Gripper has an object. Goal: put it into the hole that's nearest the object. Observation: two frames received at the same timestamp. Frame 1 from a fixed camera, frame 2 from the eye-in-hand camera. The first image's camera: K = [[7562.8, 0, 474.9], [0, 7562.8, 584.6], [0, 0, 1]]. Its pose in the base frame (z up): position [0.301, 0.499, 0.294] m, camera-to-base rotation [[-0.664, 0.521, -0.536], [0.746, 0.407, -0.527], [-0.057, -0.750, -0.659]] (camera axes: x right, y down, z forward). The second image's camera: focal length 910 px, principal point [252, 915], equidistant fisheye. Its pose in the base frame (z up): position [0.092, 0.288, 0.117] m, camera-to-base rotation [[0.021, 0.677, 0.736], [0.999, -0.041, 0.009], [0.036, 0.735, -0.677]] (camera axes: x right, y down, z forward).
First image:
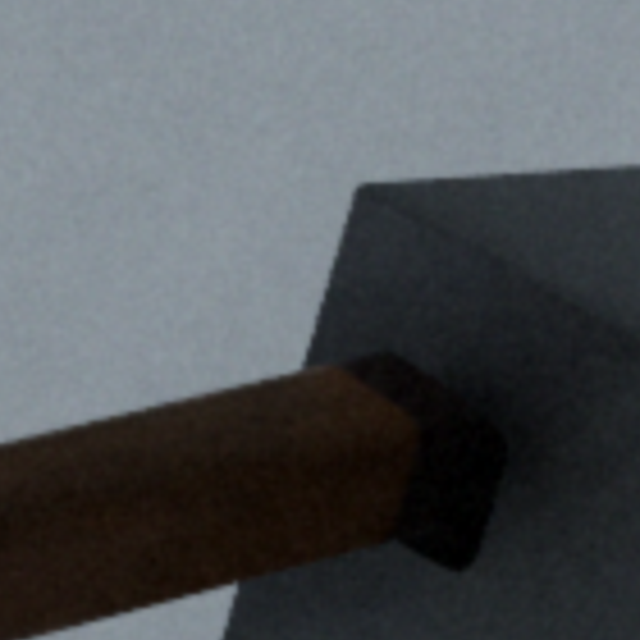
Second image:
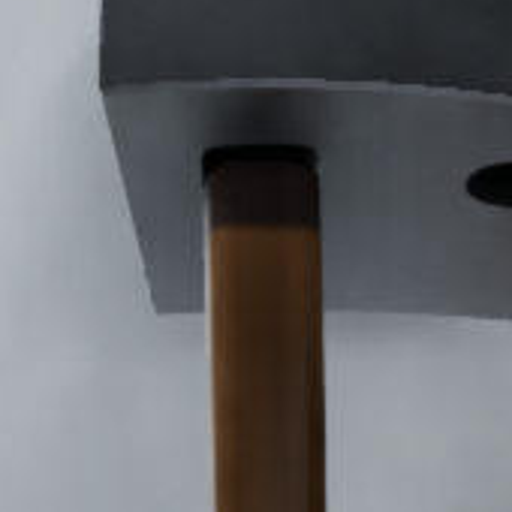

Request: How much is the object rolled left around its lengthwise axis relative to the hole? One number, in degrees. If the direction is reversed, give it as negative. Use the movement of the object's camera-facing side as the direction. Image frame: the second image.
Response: -5
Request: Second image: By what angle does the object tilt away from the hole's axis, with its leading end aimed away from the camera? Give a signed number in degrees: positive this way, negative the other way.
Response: -6
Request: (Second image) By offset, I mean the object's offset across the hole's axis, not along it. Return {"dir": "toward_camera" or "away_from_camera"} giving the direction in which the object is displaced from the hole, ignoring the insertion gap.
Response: {"dir": "toward_camera"}
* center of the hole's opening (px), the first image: [432, 476]
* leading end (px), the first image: [421, 436]
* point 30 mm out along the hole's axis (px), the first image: [47, 520]
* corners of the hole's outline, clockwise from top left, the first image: [395, 370], [515, 434], [469, 582], [351, 516]
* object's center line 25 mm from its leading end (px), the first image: [85, 523]
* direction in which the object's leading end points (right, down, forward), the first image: [0.64, -0.18, 0.74]
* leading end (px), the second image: [259, 177]
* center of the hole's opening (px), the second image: [259, 170]
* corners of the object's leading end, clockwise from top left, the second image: [208, 156], [323, 160], [305, 196], [201, 194]
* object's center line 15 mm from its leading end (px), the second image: [264, 371]
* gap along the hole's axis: 1.8 mm
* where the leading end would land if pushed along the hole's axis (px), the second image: [258, 156]
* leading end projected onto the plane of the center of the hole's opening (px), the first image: [443, 434]
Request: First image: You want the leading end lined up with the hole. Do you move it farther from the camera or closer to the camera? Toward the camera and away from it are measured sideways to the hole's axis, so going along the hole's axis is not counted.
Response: farther
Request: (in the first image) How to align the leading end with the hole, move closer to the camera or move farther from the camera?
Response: farther
